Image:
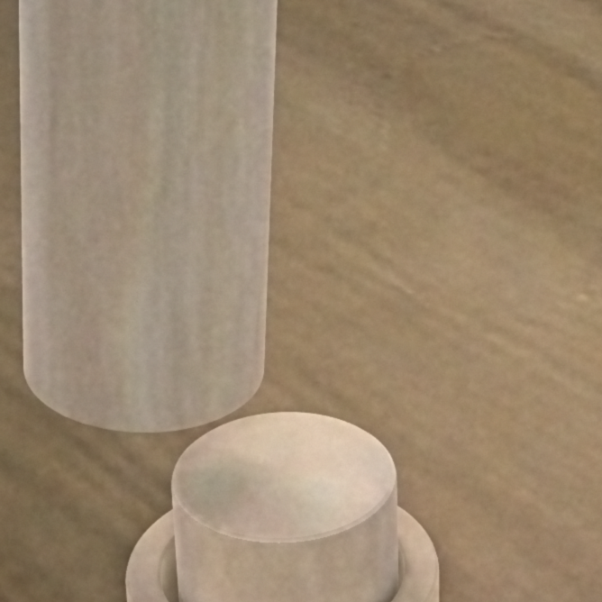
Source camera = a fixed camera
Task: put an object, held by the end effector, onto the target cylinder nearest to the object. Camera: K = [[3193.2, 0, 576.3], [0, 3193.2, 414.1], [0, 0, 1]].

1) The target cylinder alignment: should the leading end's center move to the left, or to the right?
Right
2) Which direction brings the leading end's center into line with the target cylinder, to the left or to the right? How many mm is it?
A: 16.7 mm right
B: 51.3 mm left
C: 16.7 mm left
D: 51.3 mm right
A
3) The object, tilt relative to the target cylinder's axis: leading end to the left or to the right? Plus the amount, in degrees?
Left, 4°
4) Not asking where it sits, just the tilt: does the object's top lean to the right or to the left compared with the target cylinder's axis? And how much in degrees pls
Right, 4°
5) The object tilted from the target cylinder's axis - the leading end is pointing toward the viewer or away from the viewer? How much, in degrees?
Toward, 1°
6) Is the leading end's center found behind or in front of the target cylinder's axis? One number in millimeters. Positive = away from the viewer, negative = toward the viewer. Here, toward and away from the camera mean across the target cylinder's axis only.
-2.0
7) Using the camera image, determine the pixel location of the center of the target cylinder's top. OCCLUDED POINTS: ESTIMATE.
[284, 472]
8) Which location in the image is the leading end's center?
[144, 368]
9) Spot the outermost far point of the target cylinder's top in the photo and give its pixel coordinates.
[278, 408]
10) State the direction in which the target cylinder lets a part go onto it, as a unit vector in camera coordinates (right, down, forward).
[-0.02, 0.82, 0.57]
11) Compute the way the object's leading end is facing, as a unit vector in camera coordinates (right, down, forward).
[-0.08, 0.84, 0.54]
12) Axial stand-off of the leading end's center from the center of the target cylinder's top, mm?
18.5 mm
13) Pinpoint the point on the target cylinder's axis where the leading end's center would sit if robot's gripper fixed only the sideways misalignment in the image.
[279, 352]
